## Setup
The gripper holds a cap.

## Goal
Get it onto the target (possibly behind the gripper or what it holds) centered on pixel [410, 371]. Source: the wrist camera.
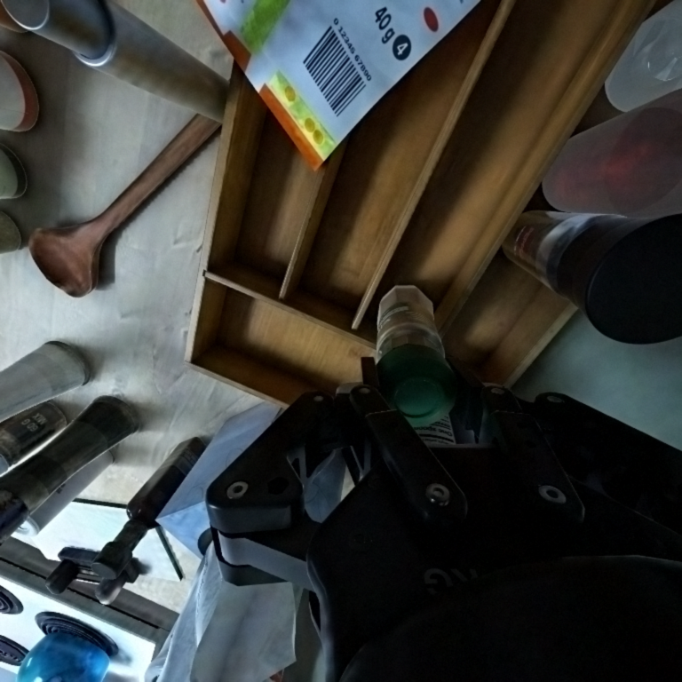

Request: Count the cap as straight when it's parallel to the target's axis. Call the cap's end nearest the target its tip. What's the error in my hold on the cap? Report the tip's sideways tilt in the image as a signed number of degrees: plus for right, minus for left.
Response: -7°
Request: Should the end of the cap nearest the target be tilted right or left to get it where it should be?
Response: right
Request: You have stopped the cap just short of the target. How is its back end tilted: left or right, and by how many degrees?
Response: Right, 7°
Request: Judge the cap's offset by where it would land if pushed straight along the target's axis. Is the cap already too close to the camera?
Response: Yes
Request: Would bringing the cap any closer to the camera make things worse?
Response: Yes
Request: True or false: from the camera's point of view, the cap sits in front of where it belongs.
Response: True
